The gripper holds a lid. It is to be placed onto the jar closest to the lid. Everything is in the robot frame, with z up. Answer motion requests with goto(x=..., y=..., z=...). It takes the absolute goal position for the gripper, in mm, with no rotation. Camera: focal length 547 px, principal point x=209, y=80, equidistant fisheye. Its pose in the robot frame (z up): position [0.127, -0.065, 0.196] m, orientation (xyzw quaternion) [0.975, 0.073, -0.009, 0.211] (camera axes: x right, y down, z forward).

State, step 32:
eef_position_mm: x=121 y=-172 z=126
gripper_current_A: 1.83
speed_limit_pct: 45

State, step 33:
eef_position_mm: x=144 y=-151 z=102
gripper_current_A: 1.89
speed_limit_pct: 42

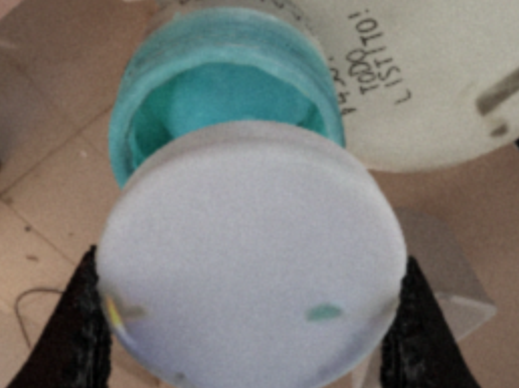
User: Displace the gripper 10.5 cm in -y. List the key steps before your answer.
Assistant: Now at x=144 y=-151 z=102
Move by x=0 y=-105 z=0
x: 144 + 0 = 144
y: -151 - 105 = -256
z: 102 + 0 = 102
Final answer: goto(x=144, y=-256, z=102)
